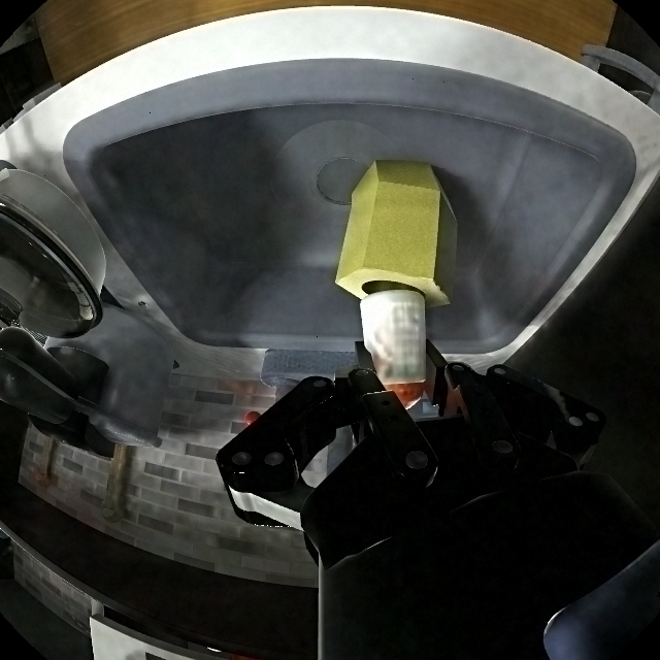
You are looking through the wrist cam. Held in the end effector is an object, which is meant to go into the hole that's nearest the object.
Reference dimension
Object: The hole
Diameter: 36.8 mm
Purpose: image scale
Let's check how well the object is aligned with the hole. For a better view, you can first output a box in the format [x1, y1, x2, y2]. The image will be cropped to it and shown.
[320, 220, 530, 430]
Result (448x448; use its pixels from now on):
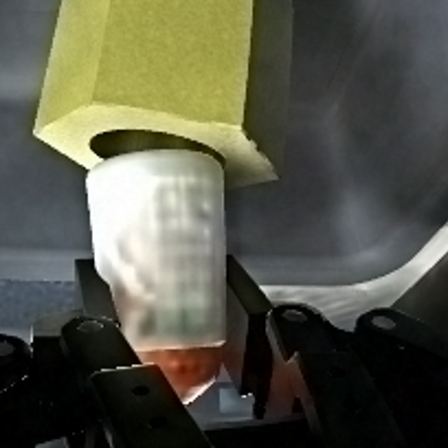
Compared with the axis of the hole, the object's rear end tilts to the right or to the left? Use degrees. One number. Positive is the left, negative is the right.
-13.5
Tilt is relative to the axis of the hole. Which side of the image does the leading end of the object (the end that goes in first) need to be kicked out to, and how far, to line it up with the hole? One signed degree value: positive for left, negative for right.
-13.5°
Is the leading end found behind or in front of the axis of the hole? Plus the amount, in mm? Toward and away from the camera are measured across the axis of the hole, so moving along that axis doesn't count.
2.4 mm in front
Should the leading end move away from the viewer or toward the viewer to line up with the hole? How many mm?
2.4 mm away
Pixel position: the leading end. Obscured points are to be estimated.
(153, 166)
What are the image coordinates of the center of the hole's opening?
(157, 156)
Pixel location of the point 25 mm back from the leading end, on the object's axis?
(160, 263)
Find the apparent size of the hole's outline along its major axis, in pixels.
139
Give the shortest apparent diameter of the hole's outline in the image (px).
44
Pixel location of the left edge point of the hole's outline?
(88, 144)
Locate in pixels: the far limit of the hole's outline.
(154, 175)
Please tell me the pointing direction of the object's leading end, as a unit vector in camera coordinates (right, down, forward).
[-0.03, -0.98, 0.17]
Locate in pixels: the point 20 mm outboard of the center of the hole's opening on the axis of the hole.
(145, 229)
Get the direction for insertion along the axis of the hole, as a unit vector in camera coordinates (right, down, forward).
[0.20, -0.97, 0.16]
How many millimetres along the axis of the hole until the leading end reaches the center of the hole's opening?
3.8 mm
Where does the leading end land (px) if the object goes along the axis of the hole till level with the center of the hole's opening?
(155, 152)
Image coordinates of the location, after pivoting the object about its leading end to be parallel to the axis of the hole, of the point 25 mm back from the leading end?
(137, 261)
